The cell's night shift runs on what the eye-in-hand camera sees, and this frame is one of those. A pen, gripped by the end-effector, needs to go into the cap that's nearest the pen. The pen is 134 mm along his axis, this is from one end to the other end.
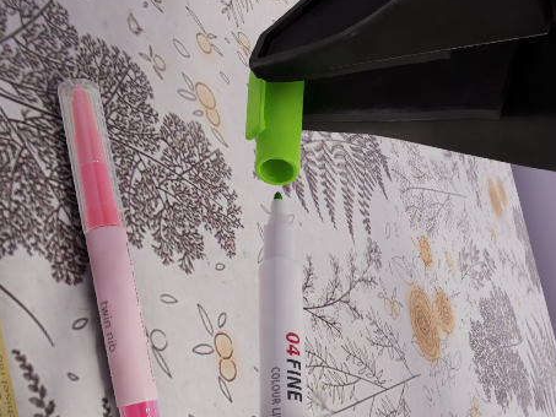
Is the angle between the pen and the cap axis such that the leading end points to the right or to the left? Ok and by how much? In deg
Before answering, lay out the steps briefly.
Leading end at (277, 192)
50 mm back along its center line: (282, 369)
If it were straight, that would be at (266, 370)
The difference has a component of 15.3 px to the right
At about 4.58 px/mm, that's 15.3 / 4.58 = 3.3 mm
Its tail end leans asin(3.3 / 50) = 4° that way, so its leading end points to the left
Final answer: 4° left
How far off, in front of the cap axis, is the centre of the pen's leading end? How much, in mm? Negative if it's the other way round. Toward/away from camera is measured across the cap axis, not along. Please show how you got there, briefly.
Leading end at (277, 192), cap at (276, 170)
Gap along the axis ≈ 3.1 mm
Pushed straight in, it lands at (278, 182)
Its miss has a component of 11.4 px away from the viewer
Scale that way ≈ 2.67 px/mm
Offset = 11.4 / 2.67 = 4.3 mm
Final answer: -4.3
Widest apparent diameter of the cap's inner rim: 34 px
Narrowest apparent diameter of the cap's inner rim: 23 px
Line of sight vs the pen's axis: 49°
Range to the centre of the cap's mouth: 18.7 cm
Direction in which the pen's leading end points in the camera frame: [-0.04, -0.87, 0.49]
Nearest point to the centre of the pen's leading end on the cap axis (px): (276, 180)
